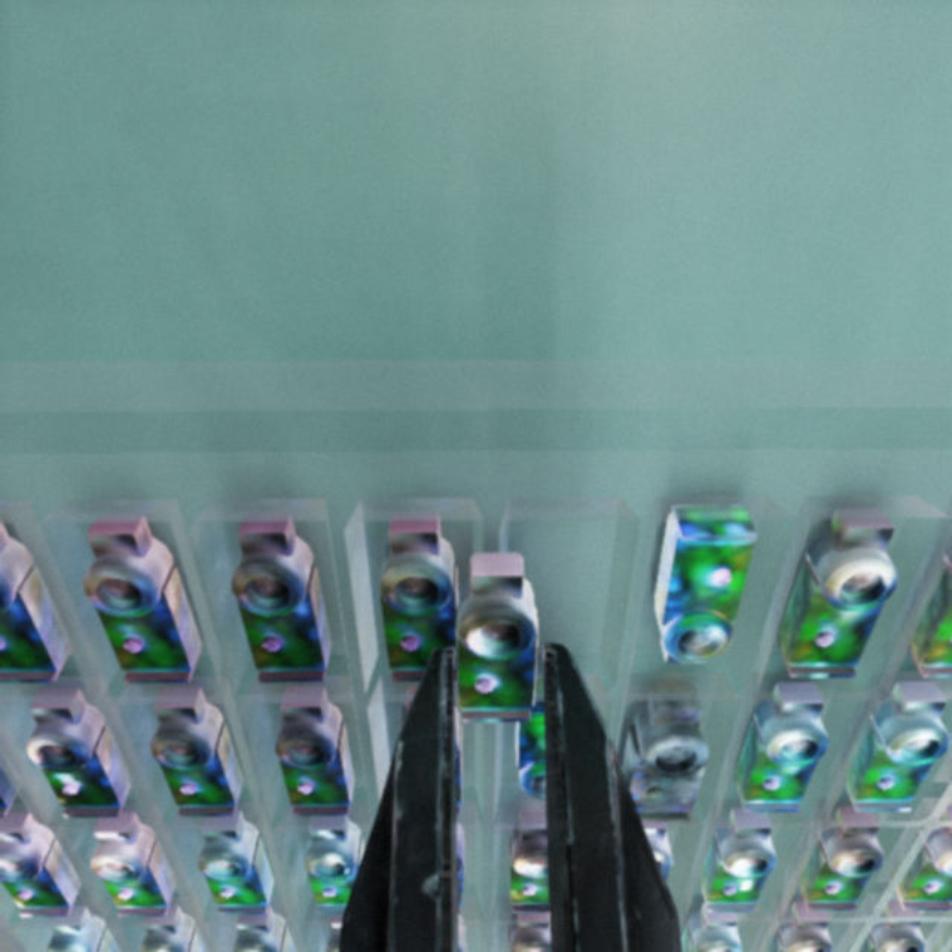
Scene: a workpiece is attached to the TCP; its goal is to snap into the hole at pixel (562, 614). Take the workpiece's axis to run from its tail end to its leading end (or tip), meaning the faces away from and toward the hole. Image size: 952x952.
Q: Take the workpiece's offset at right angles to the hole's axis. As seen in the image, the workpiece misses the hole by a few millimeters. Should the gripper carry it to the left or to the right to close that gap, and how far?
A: To the right, 11.1 mm

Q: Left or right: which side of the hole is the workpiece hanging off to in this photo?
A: left

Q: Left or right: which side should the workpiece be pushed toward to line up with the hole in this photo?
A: right

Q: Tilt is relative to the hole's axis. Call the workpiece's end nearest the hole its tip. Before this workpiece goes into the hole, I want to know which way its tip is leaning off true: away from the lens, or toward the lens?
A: Toward the lens
